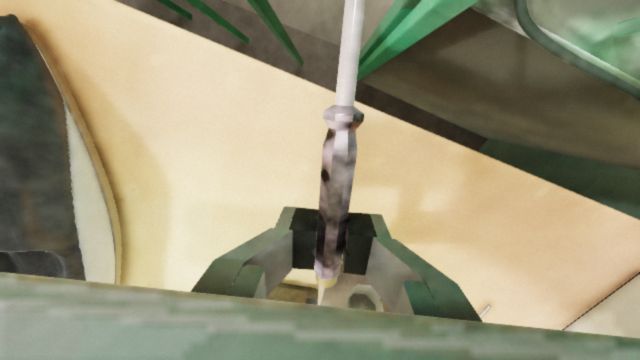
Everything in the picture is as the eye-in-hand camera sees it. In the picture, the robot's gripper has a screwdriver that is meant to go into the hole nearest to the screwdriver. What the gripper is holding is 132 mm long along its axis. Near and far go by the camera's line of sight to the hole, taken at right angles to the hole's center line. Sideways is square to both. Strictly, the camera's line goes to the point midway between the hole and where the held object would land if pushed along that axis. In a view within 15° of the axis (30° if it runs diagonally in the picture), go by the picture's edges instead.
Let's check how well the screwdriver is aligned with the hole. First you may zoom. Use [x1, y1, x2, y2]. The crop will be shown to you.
[220, 170, 410, 360]
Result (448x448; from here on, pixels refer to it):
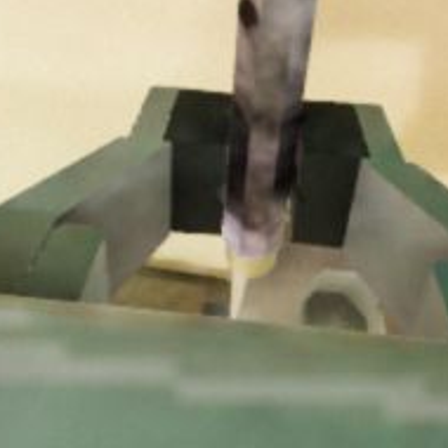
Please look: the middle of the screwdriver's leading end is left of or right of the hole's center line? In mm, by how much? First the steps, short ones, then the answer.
Leading end at (250, 256), hole at (342, 314)
Gap along the axis ≈ 2.1 mm
Pushed straight in, it lands at (249, 260)
Its miss has a component of 105.5 px left
Scale that way ≈ 5.49 px/mm
Offset = 105.5 / 5.49 = 19.2 mm
Answer: left, 19.2 mm
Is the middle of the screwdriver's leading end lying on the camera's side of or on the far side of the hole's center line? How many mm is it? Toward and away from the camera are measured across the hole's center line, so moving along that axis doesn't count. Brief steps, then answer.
Leading end at (250, 256), hole at (342, 314)
Gap along the axis ≈ 2.1 mm
Pushed straight in, it lands at (249, 260)
Its miss has a component of 9.5 px away from the camera
Scale that way ≈ 5.54 px/mm
Offset = 9.5 / 5.54 = 1.7 mm
Answer: far side, 1.7 mm
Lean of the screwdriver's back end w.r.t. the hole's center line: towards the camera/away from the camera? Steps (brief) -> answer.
If it were straight, the screwdriver would be seen about 19° from end-on
It's seen about 39° from end-on
Its back end leans 39 - 19 = 20° away from the camera, so its leading end points towards the camera
Answer: away
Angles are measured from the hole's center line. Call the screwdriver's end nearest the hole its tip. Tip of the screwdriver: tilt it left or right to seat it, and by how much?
Left by 5°
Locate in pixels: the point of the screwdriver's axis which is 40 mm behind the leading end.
(268, 81)
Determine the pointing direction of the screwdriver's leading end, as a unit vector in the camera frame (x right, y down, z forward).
[-0.06, 0.91, 0.41]
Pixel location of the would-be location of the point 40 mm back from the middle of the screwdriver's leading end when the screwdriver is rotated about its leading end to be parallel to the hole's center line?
(259, 147)
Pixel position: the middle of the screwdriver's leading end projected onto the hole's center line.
(344, 310)
